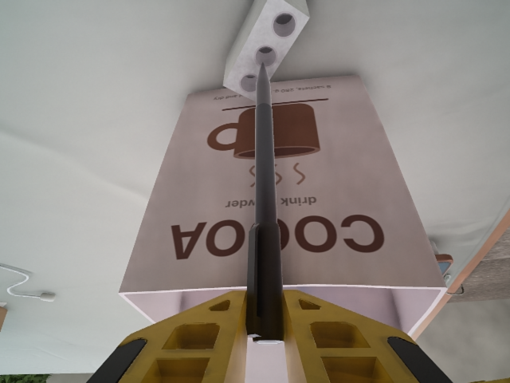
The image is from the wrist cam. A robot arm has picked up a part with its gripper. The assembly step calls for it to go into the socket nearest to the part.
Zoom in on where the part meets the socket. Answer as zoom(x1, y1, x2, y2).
zoom(230, 30, 330, 130)
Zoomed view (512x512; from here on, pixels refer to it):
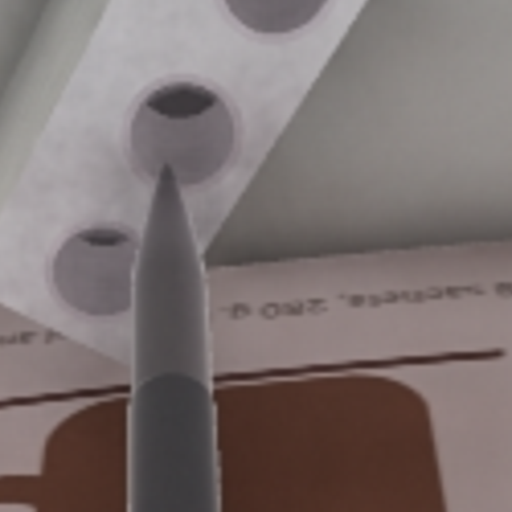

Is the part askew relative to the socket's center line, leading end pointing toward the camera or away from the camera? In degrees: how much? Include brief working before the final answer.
If it were straight, the part would be seen about 27° from end-on
It's seen about 32° from end-on
Its rear end leans 32 - 27 = 5° away from the camera, so its leading end points toward the camera
Final answer: 5 deg toward

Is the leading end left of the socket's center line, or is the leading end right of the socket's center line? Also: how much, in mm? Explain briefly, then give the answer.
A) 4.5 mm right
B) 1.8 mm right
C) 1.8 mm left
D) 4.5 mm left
Leading end at (166, 165), socket at (182, 136)
Gap along the axis ≈ 0.0 mm
Pushed straight in, it lands at (166, 165)
Its miss has a component of 16.1 px left
Scale that way ≈ 8.74 px/mm
Offset = 16.1 / 8.74 = 1.8 mm
Final answer: C

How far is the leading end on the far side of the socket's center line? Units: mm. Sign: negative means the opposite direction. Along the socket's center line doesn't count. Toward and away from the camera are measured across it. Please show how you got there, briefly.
Leading end at (166, 165), socket at (182, 136)
Gap along the axis ≈ 0.0 mm
Pushed straight in, it lands at (166, 165)
Its miss has a component of 28.9 px away from the camera
Scale that way ≈ 8.57 px/mm
Offset = 28.9 / 8.57 = 3.4 mm
Final answer: 3.4

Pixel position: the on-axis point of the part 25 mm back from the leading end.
(168, 302)

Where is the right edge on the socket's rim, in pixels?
(234, 134)

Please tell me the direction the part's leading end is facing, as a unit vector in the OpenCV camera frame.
[0.01, -0.83, 0.56]

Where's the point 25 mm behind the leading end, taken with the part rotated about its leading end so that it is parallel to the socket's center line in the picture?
(167, 285)

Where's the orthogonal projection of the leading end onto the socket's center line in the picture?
(182, 136)

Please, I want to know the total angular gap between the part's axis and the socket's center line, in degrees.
5
